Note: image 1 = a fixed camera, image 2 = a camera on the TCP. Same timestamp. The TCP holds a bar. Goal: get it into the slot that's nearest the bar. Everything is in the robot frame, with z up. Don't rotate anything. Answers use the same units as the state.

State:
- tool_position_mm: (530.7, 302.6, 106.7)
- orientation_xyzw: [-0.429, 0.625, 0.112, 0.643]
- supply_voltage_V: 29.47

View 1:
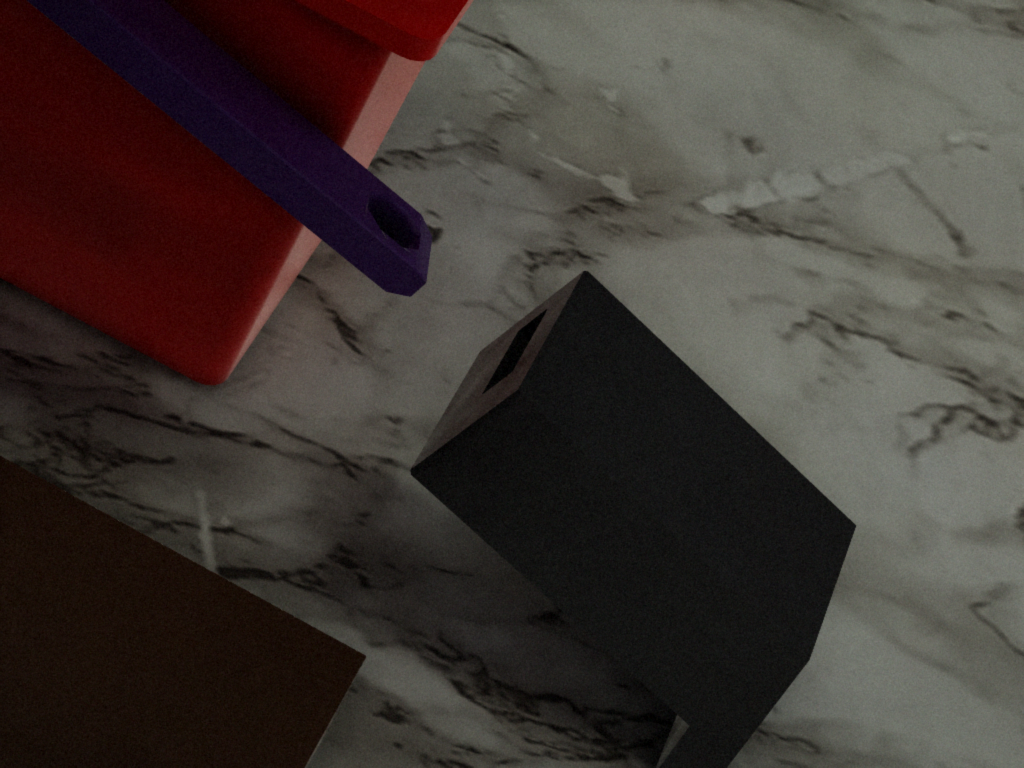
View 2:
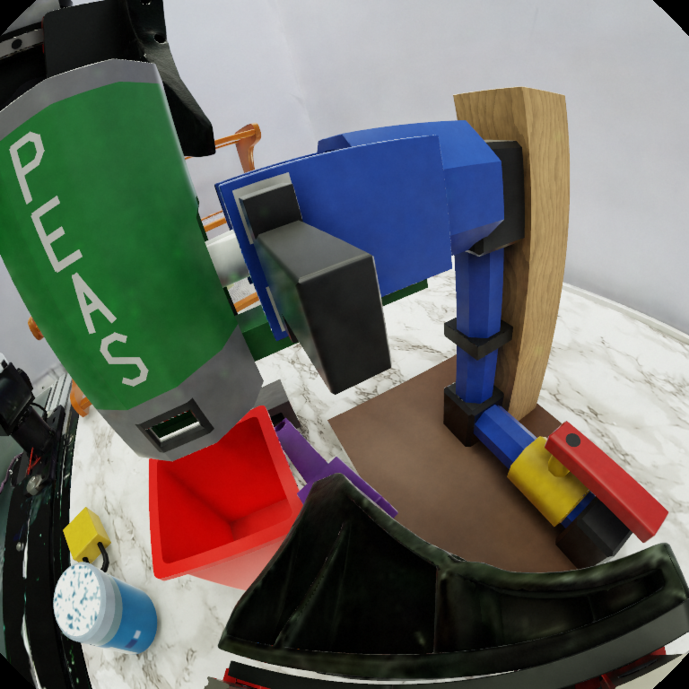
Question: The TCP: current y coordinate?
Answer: 302.6

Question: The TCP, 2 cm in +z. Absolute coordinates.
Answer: (530.7, 302.6, 126.7)
